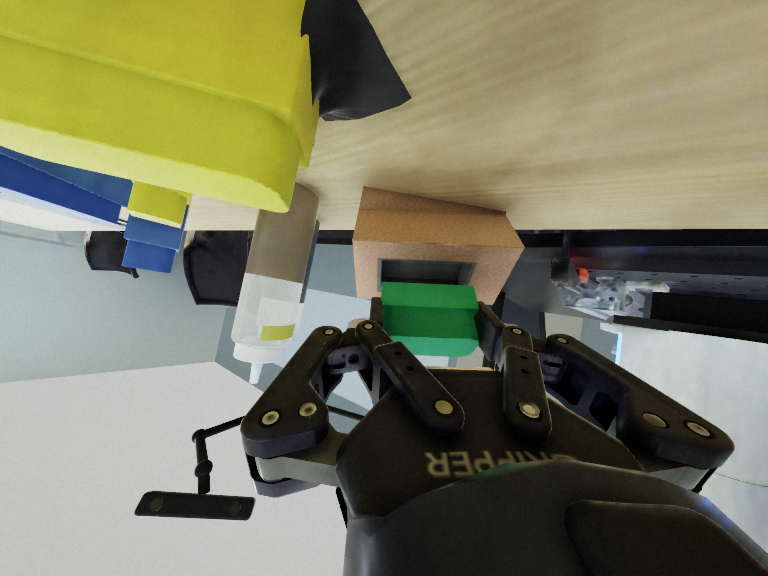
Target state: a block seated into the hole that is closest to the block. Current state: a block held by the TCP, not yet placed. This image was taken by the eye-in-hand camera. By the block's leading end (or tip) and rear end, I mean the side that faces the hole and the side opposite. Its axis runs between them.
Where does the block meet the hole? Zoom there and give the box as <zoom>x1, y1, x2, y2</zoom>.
<zoom>350, 220, 510, 380</zoom>
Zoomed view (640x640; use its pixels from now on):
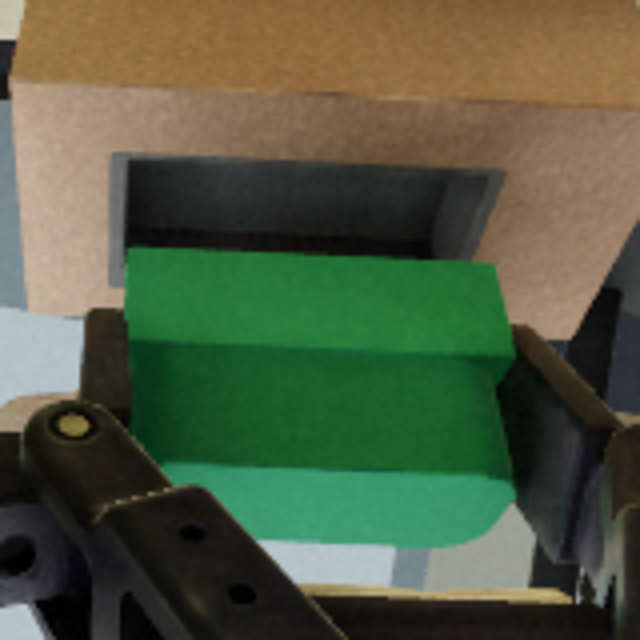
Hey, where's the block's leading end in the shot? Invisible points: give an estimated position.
[297, 308]
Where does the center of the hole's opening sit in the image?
[294, 233]
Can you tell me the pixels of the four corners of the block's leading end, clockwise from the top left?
[126, 246], [497, 263], [444, 361], [122, 347]
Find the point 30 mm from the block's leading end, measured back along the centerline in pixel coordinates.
[310, 457]
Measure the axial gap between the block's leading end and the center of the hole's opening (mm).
15.0 mm
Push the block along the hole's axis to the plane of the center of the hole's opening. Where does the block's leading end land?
[291, 249]
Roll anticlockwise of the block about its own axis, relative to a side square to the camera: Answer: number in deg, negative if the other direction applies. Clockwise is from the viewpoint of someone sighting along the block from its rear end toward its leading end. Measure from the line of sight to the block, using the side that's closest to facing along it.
-12
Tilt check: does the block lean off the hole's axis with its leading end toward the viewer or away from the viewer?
toward
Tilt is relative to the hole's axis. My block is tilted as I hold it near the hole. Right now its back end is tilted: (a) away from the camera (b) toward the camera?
a
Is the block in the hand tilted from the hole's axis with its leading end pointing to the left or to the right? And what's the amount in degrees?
right, 1°
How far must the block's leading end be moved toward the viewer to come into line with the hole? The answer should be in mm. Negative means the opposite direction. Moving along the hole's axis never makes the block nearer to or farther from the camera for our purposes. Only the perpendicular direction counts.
4.2
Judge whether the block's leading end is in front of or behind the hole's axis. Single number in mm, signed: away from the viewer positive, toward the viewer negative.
4.2
